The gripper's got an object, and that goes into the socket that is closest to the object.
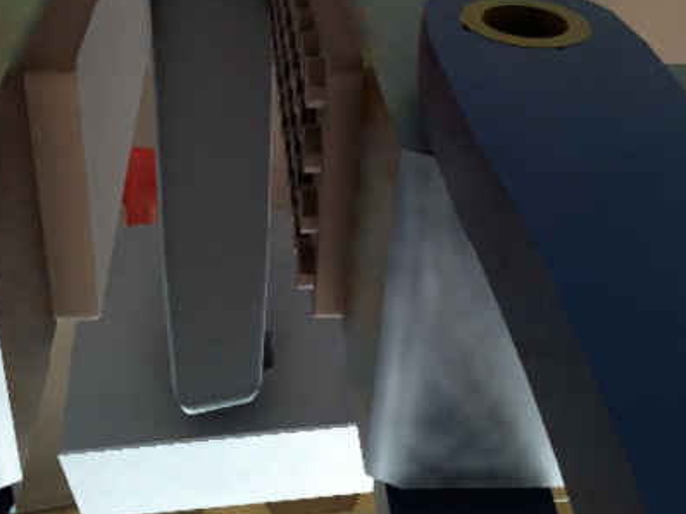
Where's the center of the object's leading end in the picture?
(216, 393)

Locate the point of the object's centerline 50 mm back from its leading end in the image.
(213, 185)

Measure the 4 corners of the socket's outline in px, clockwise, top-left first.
(183, 336), (272, 327), (276, 369), (182, 378)

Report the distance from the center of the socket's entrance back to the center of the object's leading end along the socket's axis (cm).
0.27 cm

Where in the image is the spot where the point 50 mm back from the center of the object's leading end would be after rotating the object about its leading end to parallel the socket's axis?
(179, 183)

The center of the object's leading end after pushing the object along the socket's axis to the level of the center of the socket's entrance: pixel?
(218, 402)

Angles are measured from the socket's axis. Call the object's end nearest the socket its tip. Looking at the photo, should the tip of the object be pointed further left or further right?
It should be pointed further right.

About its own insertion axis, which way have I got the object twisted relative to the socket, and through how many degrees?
Counterclockwise, through 10 degrees.

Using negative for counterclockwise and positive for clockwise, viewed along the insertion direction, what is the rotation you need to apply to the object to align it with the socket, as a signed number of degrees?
+10°

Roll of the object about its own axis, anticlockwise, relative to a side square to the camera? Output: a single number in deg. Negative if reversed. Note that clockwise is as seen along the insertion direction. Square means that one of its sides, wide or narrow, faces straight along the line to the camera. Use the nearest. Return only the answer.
11

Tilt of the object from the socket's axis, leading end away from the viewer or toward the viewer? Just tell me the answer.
away

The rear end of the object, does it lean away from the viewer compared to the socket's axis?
no

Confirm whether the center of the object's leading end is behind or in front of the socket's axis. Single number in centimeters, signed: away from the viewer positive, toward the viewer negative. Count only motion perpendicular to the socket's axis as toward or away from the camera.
-0.99
